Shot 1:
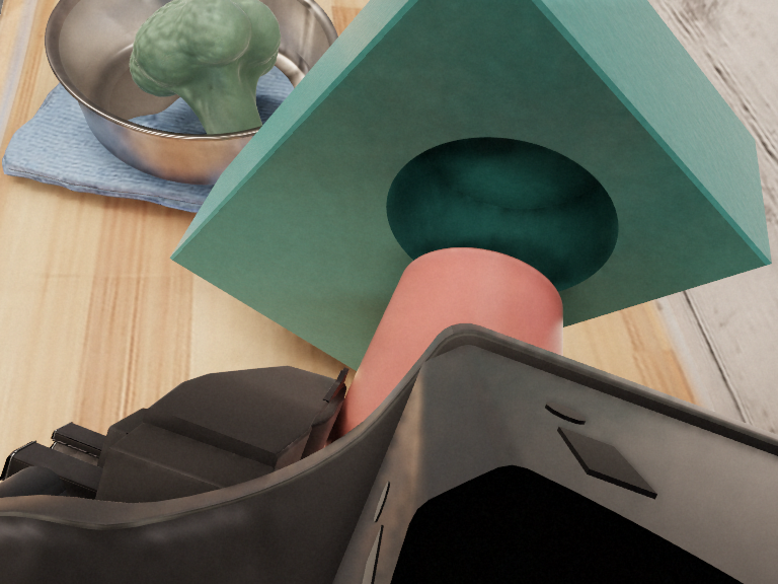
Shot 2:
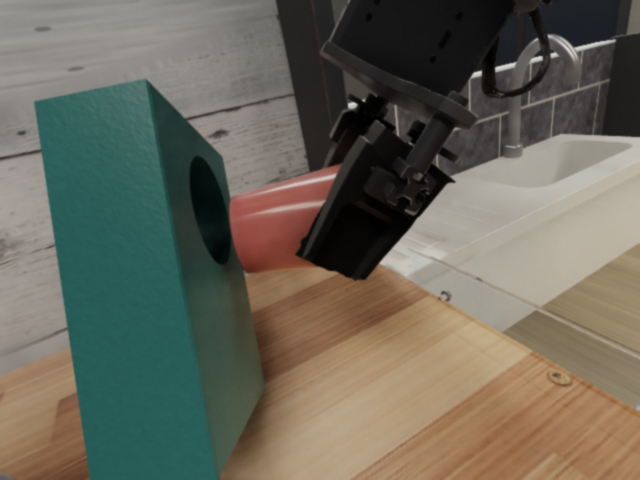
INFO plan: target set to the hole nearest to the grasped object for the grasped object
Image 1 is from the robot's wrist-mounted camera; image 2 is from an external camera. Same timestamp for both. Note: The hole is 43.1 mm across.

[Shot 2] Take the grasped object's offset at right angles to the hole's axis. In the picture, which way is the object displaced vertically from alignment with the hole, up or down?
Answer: Down
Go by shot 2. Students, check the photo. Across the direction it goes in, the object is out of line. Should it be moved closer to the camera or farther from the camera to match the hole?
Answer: Closer
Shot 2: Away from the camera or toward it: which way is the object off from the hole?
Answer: away
